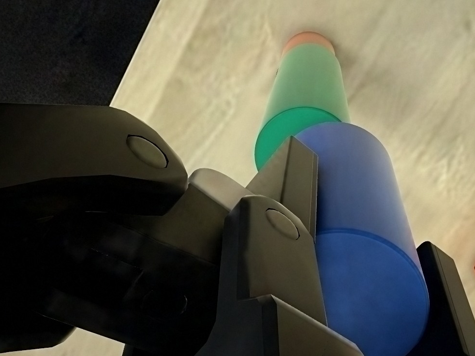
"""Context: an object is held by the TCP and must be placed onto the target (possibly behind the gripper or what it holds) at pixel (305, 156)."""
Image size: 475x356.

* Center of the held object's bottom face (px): [334, 177]
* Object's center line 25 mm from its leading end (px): [335, 220]
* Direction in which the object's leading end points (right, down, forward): [0.04, -0.34, 0.94]
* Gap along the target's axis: 25.6 mm
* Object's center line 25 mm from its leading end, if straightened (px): [336, 220]
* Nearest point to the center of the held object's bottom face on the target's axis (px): [303, 190]
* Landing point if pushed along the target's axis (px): [332, 145]
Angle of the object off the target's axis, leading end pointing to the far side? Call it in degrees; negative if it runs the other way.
0
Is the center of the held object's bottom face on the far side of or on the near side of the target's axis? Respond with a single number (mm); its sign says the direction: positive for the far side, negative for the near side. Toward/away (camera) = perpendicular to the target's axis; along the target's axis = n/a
-3.5
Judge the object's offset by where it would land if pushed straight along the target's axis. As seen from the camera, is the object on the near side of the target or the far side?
near
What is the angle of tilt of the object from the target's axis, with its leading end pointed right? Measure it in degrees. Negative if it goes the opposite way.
1
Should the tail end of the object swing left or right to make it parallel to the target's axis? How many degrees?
Right, 1°
